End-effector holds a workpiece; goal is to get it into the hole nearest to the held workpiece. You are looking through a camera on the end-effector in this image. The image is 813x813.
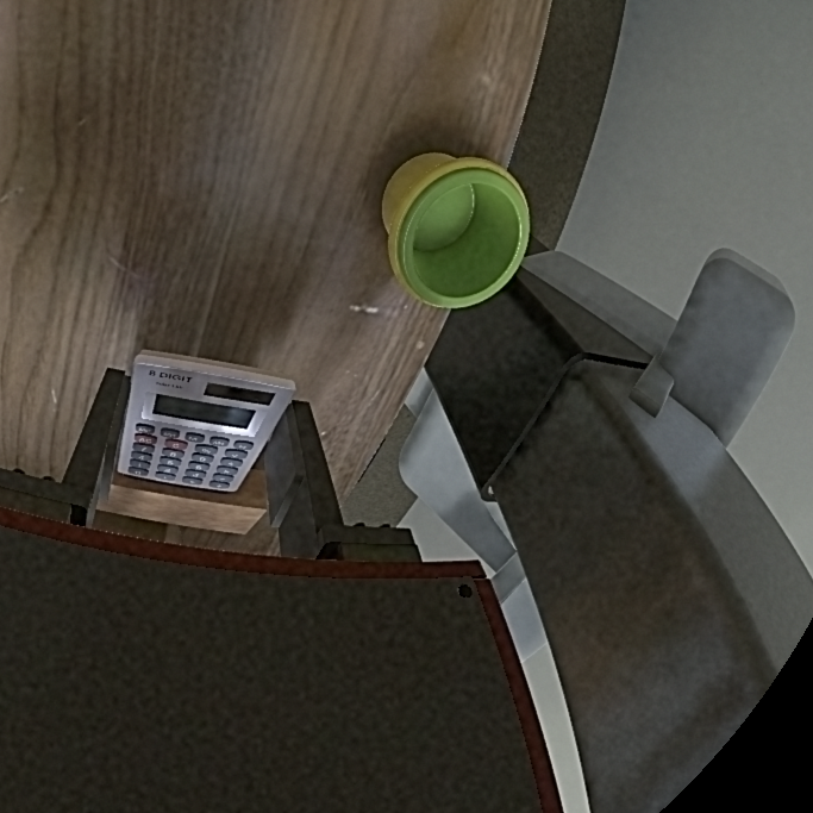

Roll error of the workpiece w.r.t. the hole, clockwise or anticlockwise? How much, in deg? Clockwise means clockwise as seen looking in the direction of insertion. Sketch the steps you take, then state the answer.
Across its leading end, its midline runs from [120, 468] to [232, 487]
Matched to the hole, that would run from [120, 467] to [232, 487]
So it's rolled about 1° anticlockwise
Final answer: anticlockwise, 1°

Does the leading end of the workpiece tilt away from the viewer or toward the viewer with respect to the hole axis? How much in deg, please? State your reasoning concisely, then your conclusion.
If it were straight, the workpiece would be seen about 22° from end-on
It's seen about 26° from end-on
Its back end leans 26 - 22 = 4° away from the viewer, so its leading end points toward the viewer
Final answer: toward, 4°

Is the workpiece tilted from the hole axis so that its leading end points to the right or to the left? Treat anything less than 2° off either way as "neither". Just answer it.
neither

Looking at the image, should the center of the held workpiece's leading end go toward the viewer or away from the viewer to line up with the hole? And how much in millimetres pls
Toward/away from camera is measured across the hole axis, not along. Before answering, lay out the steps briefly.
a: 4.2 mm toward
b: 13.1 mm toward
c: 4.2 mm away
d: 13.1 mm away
Leading end at [177, 478], hole at [177, 476]
Gap along the axis ≈ 8.2 mm
Pushed straight in, it lands at [174, 484]
Its miss has a component of 8.1 px toward the viewer
Scale that way ≈ 1.93 px/mm
Offset = 8.1 / 1.93 = 4.2 mm
Final answer: c
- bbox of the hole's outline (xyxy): [118, 457, 235, 493]
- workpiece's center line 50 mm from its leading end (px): [197, 424]
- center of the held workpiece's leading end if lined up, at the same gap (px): [179, 470]
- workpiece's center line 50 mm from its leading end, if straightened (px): [193, 431]
